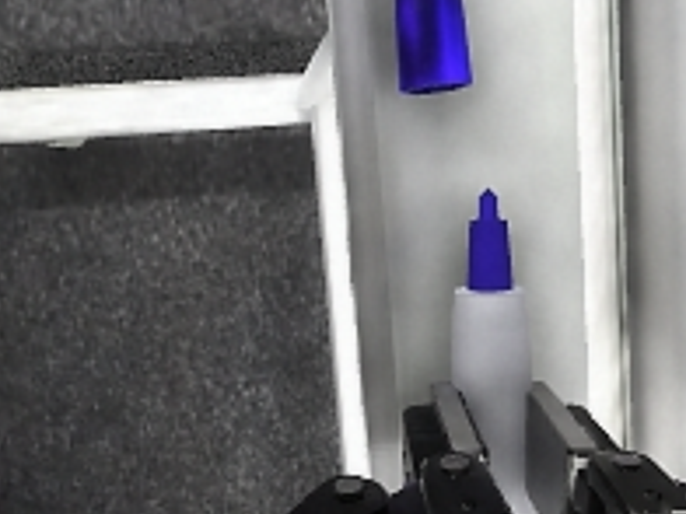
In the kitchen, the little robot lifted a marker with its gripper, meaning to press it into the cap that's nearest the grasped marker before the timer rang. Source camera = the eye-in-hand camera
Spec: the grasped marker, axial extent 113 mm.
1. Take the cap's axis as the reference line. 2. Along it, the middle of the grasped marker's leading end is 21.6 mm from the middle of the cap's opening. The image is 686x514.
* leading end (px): [487, 187]
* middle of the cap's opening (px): [436, 89]
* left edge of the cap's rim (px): [408, 93]
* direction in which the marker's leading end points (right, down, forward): [-0.05, -0.99, -0.14]
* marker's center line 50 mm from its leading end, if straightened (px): [507, 411]
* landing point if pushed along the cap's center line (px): [478, 84]
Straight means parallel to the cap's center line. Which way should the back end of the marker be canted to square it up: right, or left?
It should be canted right.
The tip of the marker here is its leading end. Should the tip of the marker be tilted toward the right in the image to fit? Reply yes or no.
no
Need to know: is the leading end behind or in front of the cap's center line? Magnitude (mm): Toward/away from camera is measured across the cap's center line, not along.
Hard to tell from this view: probably between 9.0 mm in front and 16.0 mm behind. I'd look again from closer, or from another side.
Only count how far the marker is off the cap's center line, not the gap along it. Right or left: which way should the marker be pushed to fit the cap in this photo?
It should be pushed to the left.
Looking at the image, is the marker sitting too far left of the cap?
No
